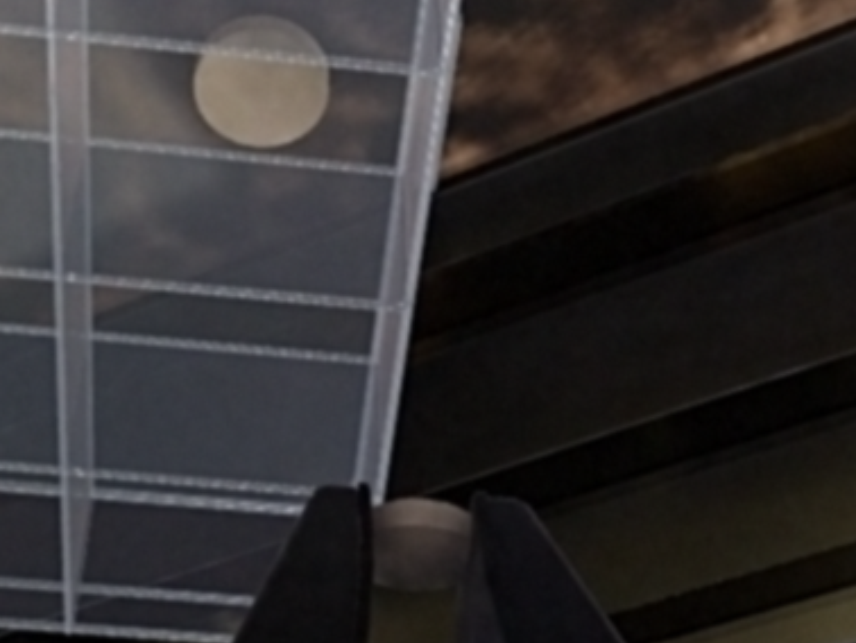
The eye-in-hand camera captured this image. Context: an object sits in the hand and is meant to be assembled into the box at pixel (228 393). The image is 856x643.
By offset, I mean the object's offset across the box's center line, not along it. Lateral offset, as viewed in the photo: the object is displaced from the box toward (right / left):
Right

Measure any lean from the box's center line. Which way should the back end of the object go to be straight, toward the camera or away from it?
Toward the camera, by 13°.

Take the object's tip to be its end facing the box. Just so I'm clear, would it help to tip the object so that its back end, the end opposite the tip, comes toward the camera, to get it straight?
Yes

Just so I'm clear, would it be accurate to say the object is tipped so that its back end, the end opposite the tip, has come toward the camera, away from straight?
No
